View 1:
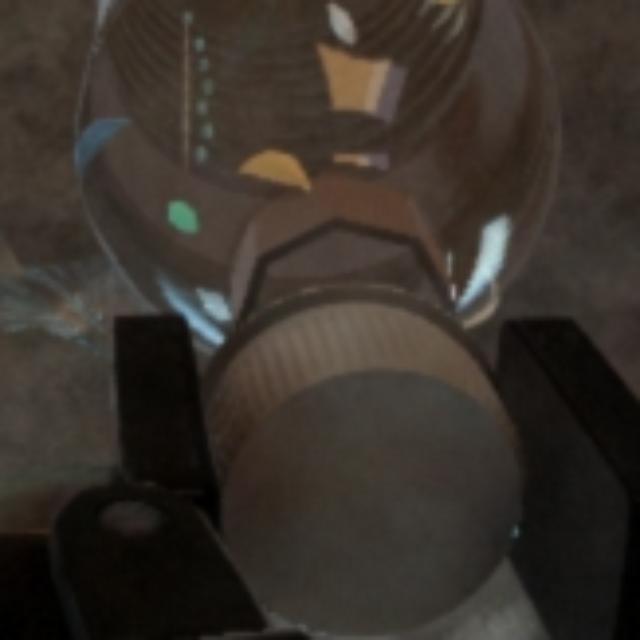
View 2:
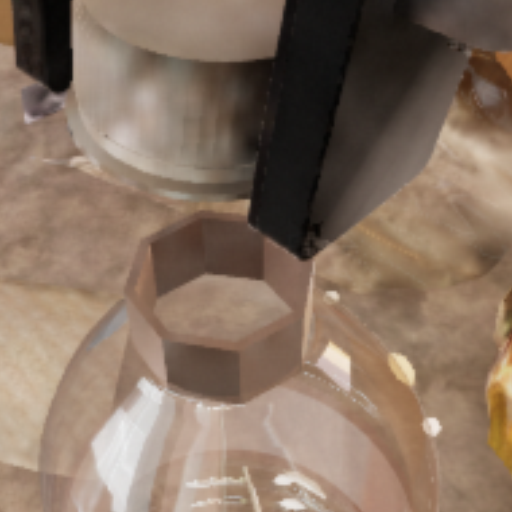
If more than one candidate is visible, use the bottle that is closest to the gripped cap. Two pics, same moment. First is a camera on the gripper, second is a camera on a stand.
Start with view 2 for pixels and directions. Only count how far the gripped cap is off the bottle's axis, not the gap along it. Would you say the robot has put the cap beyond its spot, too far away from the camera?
Yes
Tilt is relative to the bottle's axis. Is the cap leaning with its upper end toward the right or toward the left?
Its upper end is leaning toward the right.
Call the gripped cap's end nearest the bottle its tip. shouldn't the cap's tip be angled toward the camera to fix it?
no
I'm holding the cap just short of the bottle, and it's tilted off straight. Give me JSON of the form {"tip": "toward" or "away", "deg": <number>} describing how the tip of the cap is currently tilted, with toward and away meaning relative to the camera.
{"tip": "toward", "deg": 2}
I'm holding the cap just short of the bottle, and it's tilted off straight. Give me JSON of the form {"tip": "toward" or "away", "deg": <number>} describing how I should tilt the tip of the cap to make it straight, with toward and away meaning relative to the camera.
{"tip": "away", "deg": 2}
